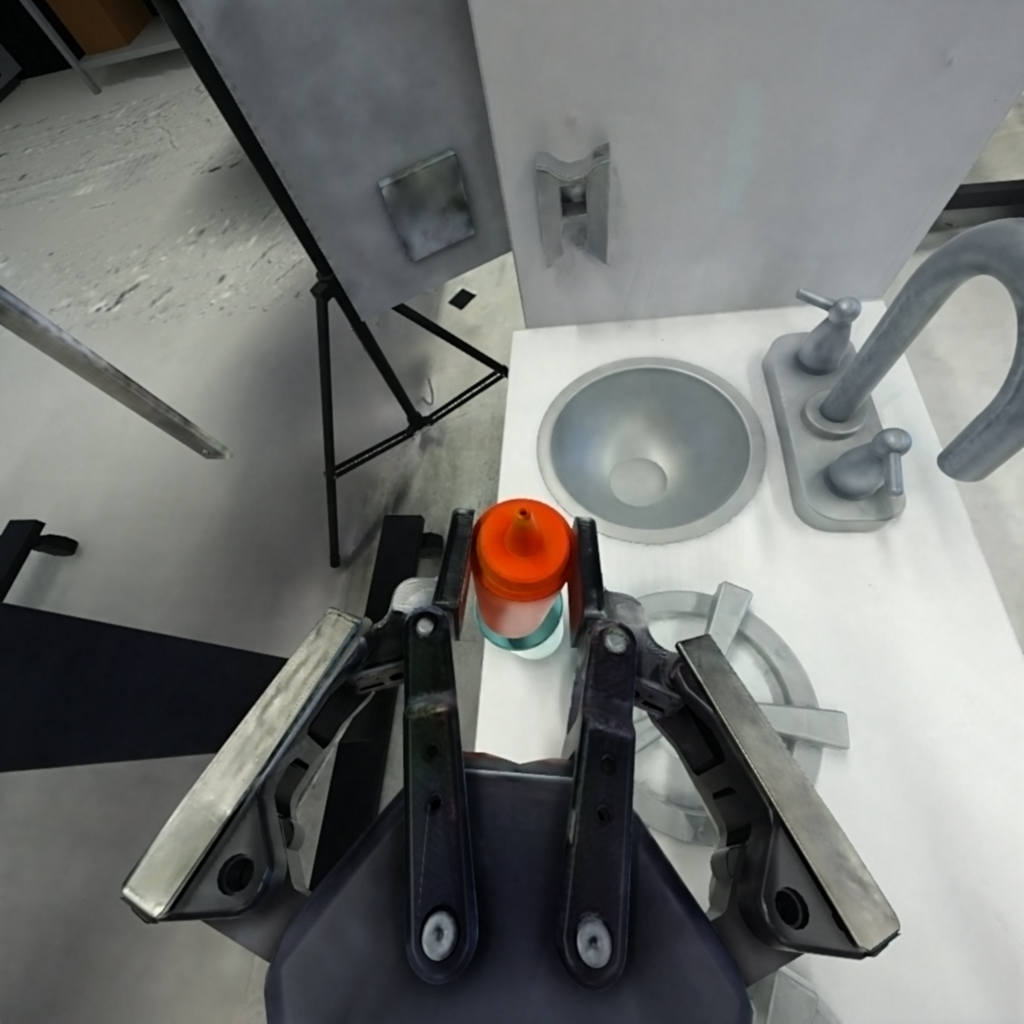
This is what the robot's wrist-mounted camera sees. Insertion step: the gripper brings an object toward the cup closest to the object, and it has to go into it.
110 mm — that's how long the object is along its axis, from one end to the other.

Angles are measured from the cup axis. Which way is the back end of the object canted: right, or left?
It's canted right.
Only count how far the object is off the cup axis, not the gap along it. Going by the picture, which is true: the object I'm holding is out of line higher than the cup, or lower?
lower
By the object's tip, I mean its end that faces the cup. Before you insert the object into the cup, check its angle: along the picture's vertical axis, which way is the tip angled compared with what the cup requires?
Up
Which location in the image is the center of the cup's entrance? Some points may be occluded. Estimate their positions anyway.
[517, 603]
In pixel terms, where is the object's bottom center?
[512, 602]
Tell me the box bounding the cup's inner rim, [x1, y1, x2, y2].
[475, 562, 560, 648]
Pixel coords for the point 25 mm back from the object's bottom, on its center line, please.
[514, 591]
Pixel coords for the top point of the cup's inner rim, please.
[517, 562]
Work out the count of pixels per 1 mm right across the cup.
1.9
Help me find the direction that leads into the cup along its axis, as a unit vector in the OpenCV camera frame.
[0.17, 0.42, 0.89]
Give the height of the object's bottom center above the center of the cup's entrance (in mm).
11.9
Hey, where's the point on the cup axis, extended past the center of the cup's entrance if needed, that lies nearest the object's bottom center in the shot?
[513, 598]
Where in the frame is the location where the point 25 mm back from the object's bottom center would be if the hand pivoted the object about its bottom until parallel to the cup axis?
[503, 589]
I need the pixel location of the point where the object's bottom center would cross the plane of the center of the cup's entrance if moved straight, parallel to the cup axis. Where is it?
[516, 608]
